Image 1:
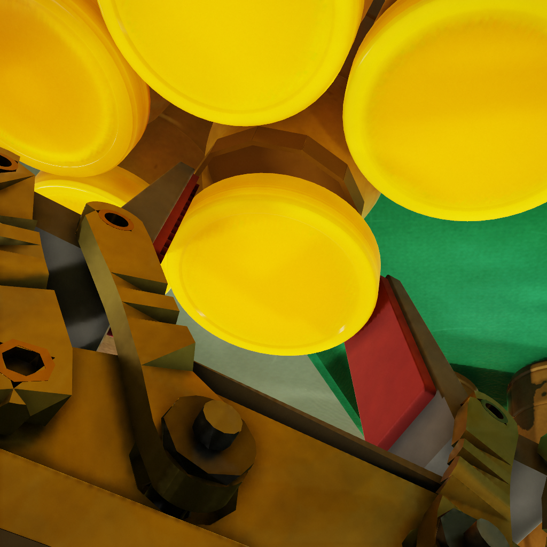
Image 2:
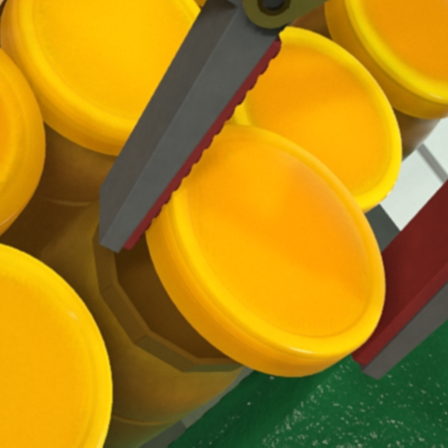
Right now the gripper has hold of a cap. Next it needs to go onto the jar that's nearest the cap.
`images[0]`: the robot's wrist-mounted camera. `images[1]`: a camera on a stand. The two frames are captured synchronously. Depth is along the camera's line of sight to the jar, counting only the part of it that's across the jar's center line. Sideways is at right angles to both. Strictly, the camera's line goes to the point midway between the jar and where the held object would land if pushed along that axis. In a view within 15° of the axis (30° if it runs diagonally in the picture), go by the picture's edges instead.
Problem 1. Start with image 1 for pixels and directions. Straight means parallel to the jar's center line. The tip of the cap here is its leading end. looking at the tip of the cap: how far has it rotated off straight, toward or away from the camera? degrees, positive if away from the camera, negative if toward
+6.9°
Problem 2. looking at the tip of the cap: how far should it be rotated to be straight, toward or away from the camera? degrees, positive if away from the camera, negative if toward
-6.9°
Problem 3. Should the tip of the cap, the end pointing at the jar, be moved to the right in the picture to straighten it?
Yes
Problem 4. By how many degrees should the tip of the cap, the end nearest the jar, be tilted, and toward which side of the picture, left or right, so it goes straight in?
2.9° to the right
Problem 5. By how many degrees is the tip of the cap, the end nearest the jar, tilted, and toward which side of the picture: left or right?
2.9° to the left
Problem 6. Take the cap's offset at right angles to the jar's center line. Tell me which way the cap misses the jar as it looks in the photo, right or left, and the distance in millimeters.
Right, 5 millimeters
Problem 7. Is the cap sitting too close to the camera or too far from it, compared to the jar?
Too far
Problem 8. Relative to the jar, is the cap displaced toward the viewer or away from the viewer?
Away from the viewer
